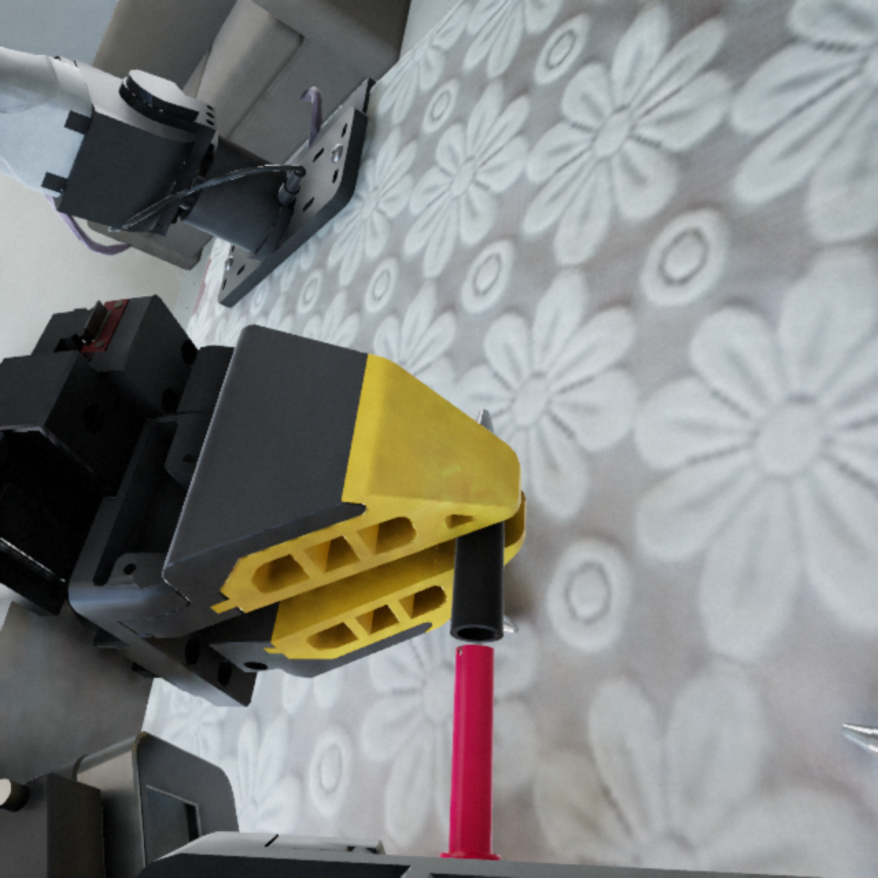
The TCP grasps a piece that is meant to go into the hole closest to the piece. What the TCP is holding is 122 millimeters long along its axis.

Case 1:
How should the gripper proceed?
Tilt the piece's rear end 7° closer to the camera, pivoting on its leading end. Then slide it straight in.
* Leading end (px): (475,648)
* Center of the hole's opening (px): (476,634)
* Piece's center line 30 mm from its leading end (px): (471,821)
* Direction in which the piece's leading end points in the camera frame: [0.05, -0.89, 0.46]
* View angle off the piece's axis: 79°
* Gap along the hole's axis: 3.1 mm
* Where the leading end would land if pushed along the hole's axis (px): (475,633)
